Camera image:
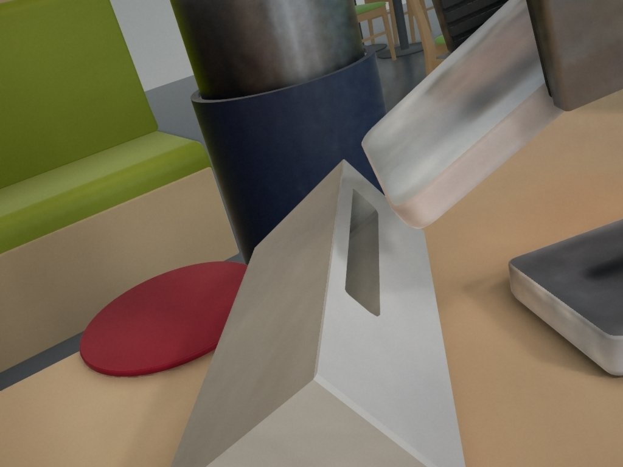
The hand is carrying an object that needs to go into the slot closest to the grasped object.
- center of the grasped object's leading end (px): (382, 181)
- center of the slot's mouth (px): (364, 243)
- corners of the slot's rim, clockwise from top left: (353, 188), (378, 210), (380, 320), (344, 291)
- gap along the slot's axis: 18.1 mm
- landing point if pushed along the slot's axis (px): (336, 224)
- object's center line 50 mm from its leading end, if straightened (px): (533, 38)

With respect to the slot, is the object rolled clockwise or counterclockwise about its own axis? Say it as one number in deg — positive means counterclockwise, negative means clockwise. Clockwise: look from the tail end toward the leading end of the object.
5

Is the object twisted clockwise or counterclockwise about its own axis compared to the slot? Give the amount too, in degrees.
counterclockwise, 5°

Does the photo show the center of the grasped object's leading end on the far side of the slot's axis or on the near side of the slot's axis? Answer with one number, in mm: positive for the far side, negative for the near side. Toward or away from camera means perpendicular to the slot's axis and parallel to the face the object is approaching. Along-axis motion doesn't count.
-6.4

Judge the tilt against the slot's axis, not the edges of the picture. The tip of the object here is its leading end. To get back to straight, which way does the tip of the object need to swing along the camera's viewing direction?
Away from the camera

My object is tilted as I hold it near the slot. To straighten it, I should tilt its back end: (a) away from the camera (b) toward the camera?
b
